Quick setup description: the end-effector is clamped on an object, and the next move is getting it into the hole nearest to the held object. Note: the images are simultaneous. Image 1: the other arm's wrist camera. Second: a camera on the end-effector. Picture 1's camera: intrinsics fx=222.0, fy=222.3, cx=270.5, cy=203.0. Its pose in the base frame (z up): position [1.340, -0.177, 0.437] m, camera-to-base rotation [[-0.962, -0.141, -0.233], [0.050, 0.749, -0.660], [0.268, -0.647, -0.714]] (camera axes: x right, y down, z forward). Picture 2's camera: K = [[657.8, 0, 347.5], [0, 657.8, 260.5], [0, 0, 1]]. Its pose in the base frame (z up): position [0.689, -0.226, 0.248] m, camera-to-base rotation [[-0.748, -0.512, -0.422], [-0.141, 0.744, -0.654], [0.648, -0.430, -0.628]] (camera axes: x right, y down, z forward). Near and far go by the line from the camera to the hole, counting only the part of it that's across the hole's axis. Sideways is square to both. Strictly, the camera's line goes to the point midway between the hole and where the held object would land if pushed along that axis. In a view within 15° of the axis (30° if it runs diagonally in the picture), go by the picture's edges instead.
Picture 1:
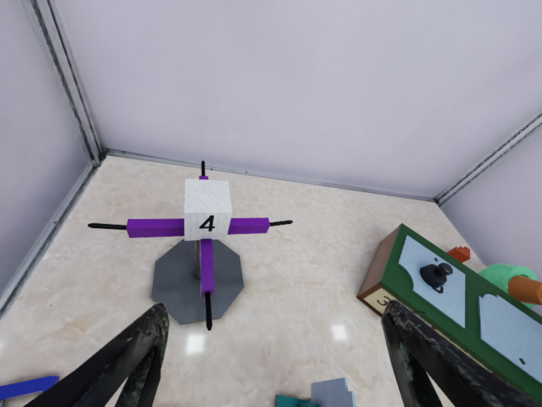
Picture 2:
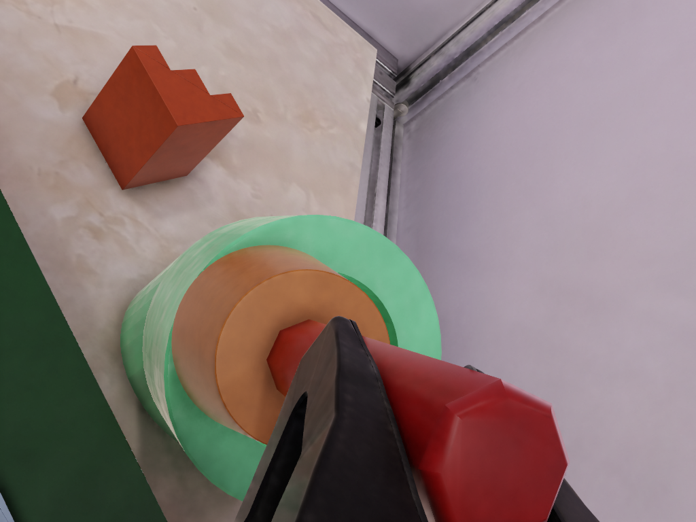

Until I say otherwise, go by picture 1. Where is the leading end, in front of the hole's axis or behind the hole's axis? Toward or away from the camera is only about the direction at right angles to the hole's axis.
in front
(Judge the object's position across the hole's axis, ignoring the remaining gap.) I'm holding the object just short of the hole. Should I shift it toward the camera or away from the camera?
I should shift it away from the camera.
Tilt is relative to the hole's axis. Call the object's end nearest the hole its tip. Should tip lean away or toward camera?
toward
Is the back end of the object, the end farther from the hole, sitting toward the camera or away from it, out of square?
Toward the camera
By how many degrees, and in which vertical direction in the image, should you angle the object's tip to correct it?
2° down
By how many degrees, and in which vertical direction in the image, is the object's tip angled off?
2° up
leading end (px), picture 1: [519, 288]
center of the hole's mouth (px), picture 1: [523, 288]
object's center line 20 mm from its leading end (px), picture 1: [529, 291]
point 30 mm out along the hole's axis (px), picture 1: [540, 291]
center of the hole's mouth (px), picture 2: [316, 363]
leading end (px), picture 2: [268, 339]
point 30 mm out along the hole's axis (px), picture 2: [352, 381]
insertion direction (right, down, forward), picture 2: [-0.42, -0.05, 0.90]
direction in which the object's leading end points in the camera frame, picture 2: [-0.31, 0.01, 0.95]
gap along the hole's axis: 4.6 mm
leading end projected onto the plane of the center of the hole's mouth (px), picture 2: [264, 337]
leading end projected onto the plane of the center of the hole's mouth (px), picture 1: [517, 288]
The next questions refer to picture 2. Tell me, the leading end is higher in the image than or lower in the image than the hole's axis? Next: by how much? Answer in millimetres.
higher, 0.2 mm
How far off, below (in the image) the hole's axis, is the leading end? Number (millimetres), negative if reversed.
-0.2
